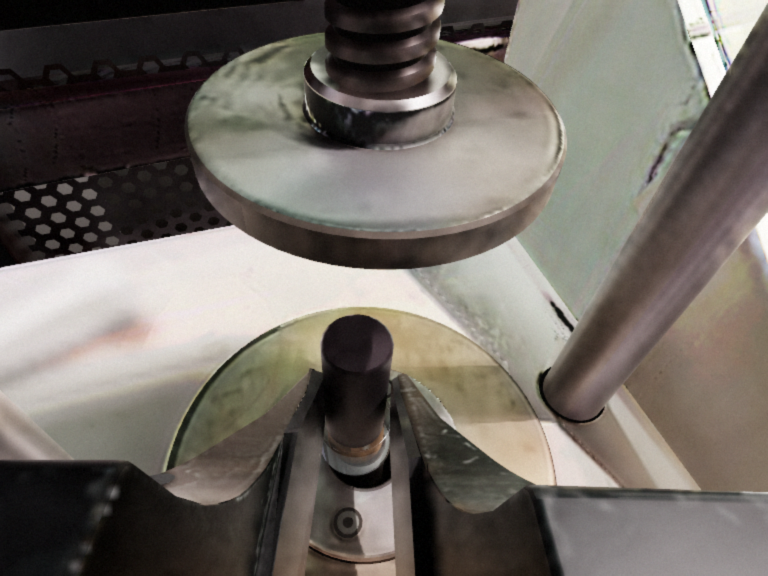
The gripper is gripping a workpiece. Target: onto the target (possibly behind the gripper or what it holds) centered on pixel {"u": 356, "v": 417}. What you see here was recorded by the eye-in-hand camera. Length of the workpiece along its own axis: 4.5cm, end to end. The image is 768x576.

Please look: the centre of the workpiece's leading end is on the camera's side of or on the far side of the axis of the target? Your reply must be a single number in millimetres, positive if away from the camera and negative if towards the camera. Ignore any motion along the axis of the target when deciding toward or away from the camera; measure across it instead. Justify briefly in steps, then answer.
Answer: Leading end at (354, 421), target at (356, 417)
Gap along the axis ≈ 2.3 mm
Pushed straight on, it lands at (354, 424)
Its miss has a component of 6.3 px towards the camera
Scale that way ≈ 2.95 px/mm
Offset = 6.3 / 2.95 = 2.1 mm
Answer: -2.1
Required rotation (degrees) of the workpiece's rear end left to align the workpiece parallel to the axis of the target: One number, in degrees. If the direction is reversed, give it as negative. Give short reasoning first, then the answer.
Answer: Leading end at (354, 421)
30 mm back along its center line: (356, 372)
If it were straight, that would be at (355, 370)
The difference has a component of 0.6 px right
At about 3.77 px/mm, that's 0.6 / 3.77 = 0.2 mm
Its rear end leans asin(0.2 / 30) = 0° that way
Answer: 0
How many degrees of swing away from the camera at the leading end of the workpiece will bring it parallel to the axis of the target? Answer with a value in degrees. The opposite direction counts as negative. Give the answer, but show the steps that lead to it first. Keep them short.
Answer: If it were straight, the workpiece would be seen about 26° from end-on
It's seen about 24° from end-on
Its rear end leans 26 - 24 = 2° towards the camera, so its leading end points away from the camera
Answer: -2
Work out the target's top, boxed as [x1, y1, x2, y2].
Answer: [318, 384, 393, 454]
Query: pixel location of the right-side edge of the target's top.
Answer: (394, 418)
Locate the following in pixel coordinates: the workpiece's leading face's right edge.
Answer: (383, 421)
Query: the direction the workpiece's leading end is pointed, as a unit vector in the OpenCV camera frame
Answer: [-0.06, 0.63, 0.77]
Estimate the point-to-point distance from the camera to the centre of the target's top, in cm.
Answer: 16.3 cm
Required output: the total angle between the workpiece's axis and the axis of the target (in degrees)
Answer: 1
